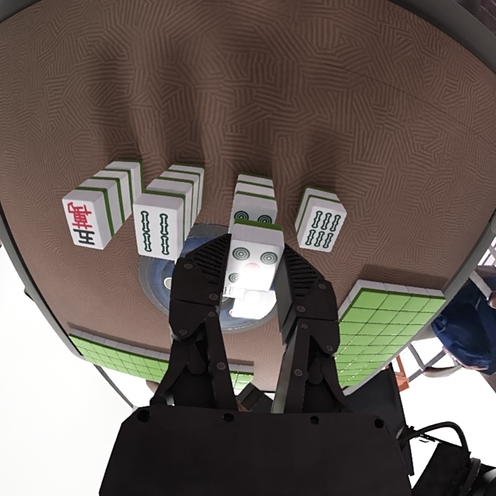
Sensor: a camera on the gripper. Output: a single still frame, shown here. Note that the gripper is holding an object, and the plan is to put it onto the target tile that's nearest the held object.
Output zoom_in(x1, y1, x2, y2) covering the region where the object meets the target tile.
zoom_in(190, 160, 310, 280)
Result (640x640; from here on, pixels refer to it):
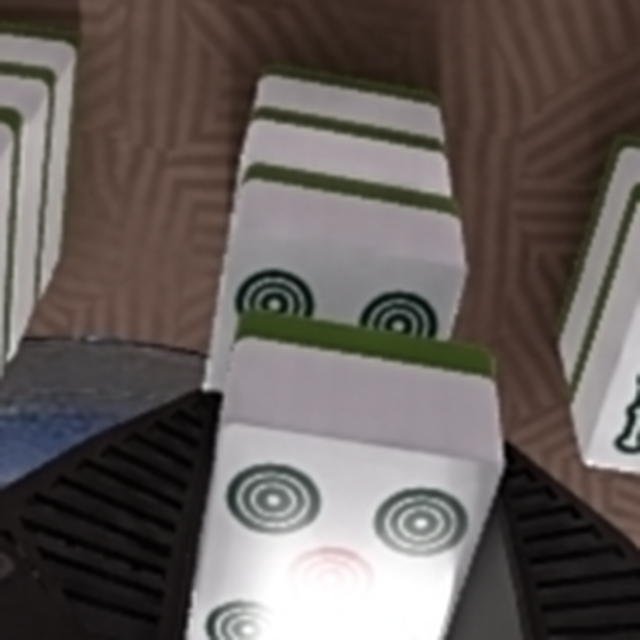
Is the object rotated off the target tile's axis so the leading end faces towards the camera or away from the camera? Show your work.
Leading end at [338, 459]
20 mm back along its center line: [332, 553]
If it were straight, that would be at [334, 547]
The difference has a component of 6.7 px away from the camera
At about 5.55 px/mm, that's 6.7 / 5.55 = 1.2 mm
Its back end leans asin(1.2 / 20) = 3° that way, so its leading end points towards the camera
=> Towards
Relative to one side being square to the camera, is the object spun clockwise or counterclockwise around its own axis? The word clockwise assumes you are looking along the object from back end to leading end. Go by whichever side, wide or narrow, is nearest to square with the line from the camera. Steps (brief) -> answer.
Across its leading end, its midline runs from [218, 440] to [455, 478]
Square to the camera, that would run from [217, 452] to [458, 466]
So it's rolled about 8° clockwise
=> Clockwise
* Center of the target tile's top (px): [322, 383]
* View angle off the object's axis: 40°
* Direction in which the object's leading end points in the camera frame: [0.05, -0.65, 0.76]
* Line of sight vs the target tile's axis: 33°
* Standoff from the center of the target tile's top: 16.0 mm
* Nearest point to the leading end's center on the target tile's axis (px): [319, 443]
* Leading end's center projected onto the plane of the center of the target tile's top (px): [340, 398]
